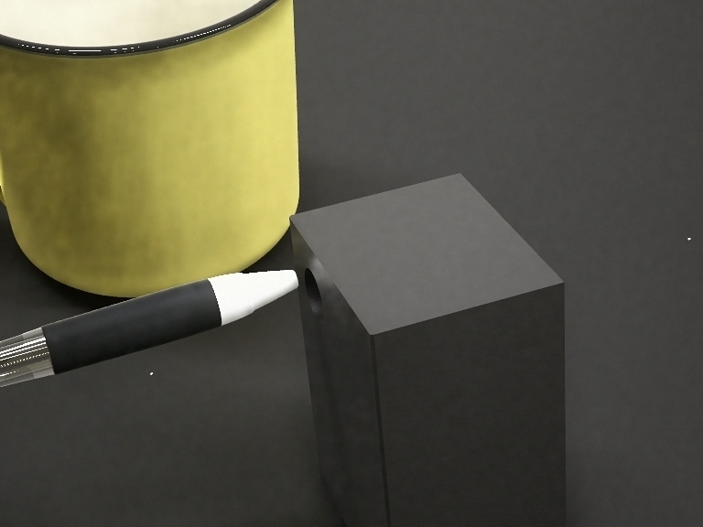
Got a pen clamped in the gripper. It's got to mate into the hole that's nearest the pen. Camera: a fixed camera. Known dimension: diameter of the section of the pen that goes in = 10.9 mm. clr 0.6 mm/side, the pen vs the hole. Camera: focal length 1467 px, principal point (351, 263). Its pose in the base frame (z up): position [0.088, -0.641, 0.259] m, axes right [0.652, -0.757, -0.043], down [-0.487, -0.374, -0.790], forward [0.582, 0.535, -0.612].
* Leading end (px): (295, 278)
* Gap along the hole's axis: 3 mm
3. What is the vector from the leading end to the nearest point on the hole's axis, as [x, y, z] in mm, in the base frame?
[-1.4, -2.5, -3.3]
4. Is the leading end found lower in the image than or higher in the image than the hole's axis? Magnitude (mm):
Higher, 4 mm
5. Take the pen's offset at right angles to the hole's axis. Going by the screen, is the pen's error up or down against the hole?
The error is up on the screen.
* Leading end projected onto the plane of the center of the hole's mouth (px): (308, 275)
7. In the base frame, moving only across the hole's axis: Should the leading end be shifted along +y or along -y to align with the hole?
-y
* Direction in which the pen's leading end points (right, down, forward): [0.93, -0.27, 0.25]
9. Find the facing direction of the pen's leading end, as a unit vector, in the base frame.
[0.88, -0.47, 0.02]
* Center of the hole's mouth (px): (313, 295)
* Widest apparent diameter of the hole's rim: 56 px
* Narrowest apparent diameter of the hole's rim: 12 px
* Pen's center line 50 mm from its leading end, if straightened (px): (65, 338)
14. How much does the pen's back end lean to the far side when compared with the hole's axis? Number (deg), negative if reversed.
0
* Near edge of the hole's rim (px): (320, 293)
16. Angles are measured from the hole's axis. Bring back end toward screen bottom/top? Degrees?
Toward screen top, 2°
